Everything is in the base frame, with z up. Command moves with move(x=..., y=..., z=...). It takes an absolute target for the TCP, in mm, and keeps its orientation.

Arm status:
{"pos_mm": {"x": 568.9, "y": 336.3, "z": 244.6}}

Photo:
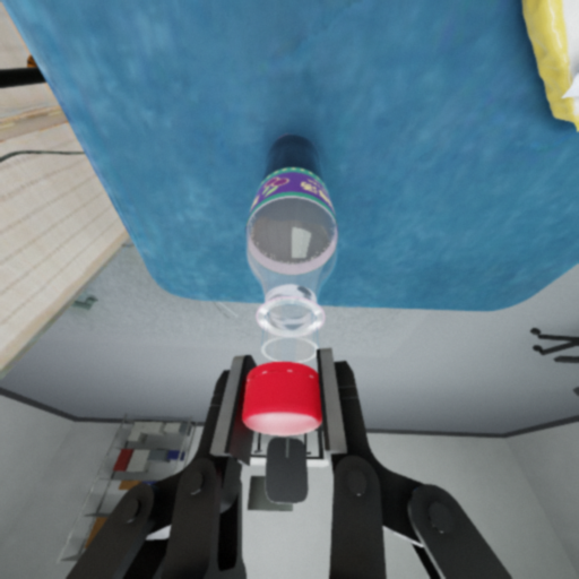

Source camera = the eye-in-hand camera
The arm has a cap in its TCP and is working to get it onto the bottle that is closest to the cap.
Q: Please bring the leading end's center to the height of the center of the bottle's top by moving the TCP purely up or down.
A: move(x=568.9, y=336.3, z=234.8)
